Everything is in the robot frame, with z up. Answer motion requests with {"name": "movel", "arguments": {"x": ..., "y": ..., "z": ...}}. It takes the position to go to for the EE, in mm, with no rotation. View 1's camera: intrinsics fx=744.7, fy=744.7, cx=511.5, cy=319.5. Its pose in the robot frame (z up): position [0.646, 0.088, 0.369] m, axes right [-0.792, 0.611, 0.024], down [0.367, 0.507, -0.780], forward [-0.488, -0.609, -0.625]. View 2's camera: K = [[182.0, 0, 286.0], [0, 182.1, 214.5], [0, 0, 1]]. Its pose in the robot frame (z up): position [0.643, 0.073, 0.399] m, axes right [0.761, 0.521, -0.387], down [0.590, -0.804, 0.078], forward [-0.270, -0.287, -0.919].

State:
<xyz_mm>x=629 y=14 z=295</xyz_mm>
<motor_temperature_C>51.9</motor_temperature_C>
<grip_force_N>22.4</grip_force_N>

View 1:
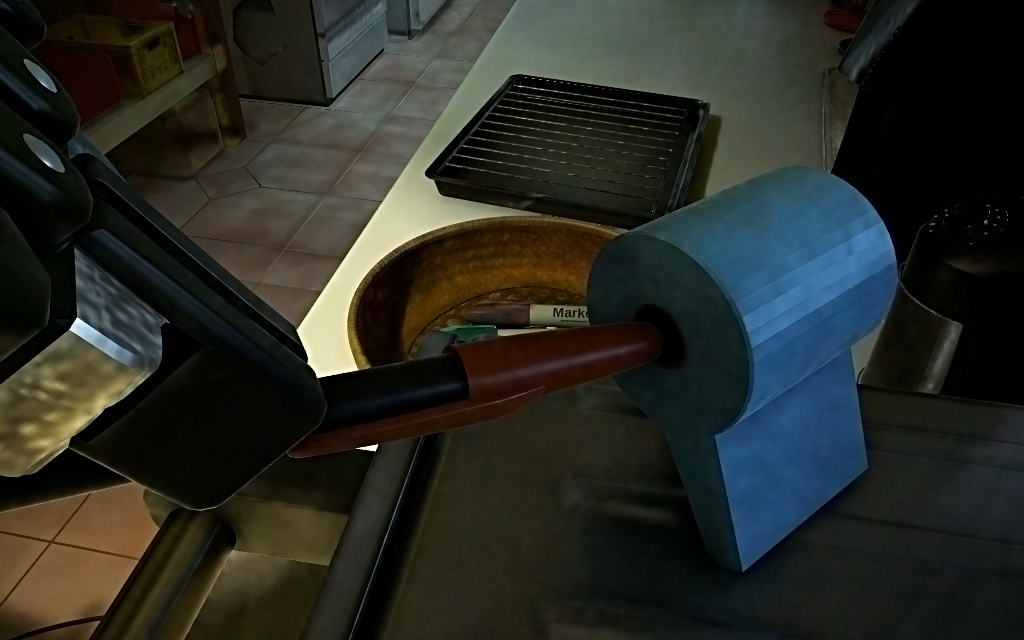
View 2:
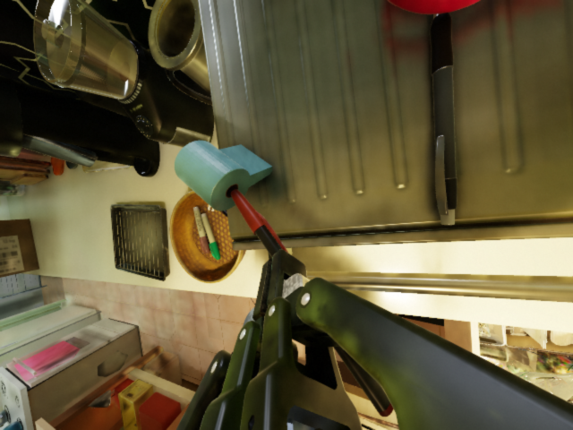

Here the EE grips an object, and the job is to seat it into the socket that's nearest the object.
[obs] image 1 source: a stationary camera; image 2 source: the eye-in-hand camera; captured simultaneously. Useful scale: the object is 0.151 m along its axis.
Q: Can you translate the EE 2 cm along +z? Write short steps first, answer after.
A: Now at x=629 y=14 z=295
Move by x=0 y=0 z=20
x: 629 + 0 = 629
y: 14 + 0 = 14
z: 295 + 20 = 315
=> {"name": "movel", "arguments": {"x": 629, "y": 14, "z": 315}}
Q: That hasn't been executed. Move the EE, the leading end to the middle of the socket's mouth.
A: {"name": "movel", "arguments": {"x": 626, "y": 13, "z": 293}}
